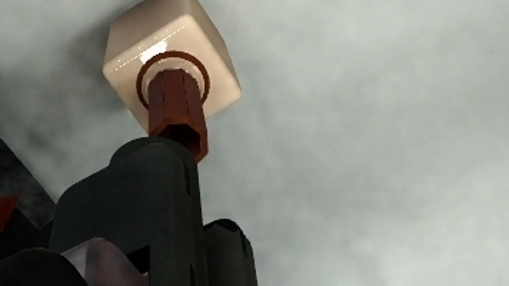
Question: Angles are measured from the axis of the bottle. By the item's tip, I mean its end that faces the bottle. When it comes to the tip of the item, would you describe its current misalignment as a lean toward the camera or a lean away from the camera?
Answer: Toward
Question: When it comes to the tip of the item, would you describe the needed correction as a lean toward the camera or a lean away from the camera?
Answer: Away
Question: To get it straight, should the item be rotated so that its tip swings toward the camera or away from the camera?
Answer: Away from the camera
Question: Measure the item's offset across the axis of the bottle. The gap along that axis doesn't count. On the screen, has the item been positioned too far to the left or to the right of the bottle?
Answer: It has been positioned too far to the left.
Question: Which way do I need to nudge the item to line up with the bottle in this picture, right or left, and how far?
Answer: Right, 5.3 mm
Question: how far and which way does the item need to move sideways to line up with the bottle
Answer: 5.3 mm right
